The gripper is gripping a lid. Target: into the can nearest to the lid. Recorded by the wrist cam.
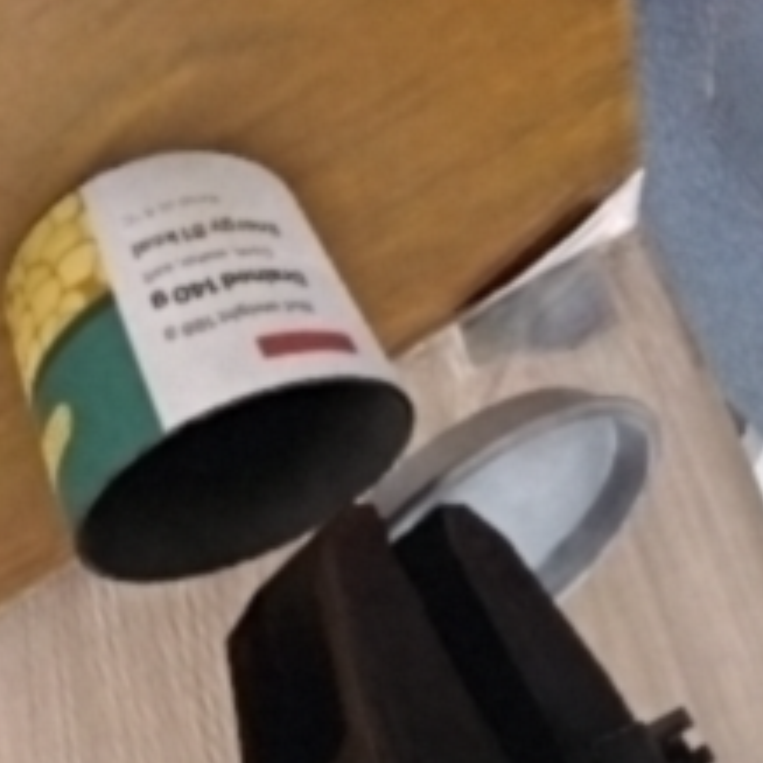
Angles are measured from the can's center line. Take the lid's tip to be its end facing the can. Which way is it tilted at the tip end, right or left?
left
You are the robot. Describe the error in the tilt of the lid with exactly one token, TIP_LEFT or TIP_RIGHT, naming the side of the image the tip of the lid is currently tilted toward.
TIP_LEFT
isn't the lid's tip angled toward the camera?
no
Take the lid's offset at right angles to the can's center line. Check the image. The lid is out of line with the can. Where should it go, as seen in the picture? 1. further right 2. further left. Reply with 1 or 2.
2
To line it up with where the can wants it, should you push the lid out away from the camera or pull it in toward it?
Push out
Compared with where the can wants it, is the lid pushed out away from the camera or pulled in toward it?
Pulled in
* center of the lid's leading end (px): (472, 529)
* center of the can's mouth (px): (250, 493)
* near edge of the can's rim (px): (192, 422)
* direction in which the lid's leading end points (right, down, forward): [-0.56, -0.59, 0.58]
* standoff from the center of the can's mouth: 24.9 mm
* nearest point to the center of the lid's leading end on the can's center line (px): (311, 619)
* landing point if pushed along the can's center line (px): (400, 407)
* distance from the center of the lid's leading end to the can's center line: 30.3 mm
